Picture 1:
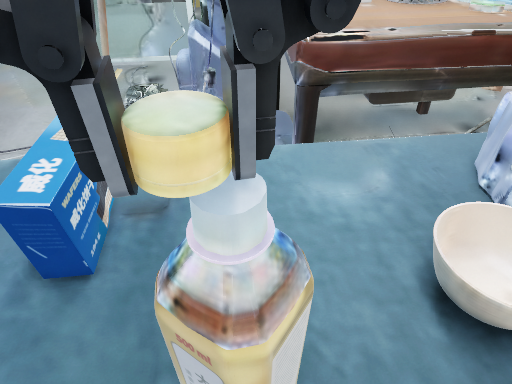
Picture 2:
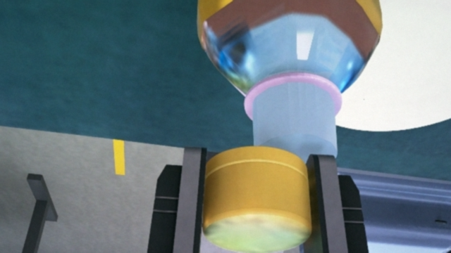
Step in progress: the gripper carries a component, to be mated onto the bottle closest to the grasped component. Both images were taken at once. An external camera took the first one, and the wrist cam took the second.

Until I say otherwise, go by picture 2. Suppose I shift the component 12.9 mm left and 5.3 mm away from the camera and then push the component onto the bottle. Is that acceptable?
Not yet. That move goes the wrong way. Shift the component 12.9 mm right and 5.3 mm away from the camera. Then push it straight on.

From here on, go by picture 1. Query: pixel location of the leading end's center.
[184, 168]

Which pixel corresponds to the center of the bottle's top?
[227, 188]

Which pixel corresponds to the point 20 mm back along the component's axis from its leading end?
[174, 112]

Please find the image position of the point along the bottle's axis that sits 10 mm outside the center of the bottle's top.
[225, 164]

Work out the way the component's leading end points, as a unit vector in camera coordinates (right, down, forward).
[0.01, 0.78, 0.62]

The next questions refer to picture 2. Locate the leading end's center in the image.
[255, 172]

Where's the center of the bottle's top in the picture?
[295, 155]

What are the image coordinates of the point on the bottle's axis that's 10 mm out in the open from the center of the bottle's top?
[296, 182]

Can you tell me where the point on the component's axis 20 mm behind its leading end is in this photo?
[256, 233]

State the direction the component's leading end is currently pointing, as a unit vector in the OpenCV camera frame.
[0.02, -0.83, 0.56]

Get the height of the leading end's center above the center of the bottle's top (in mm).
8.8 mm

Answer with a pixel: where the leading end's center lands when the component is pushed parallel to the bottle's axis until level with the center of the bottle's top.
[255, 147]

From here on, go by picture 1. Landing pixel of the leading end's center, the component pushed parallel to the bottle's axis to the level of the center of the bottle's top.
[187, 188]

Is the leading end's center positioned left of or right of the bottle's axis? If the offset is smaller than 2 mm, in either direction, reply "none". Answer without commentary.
left

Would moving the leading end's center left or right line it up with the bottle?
right
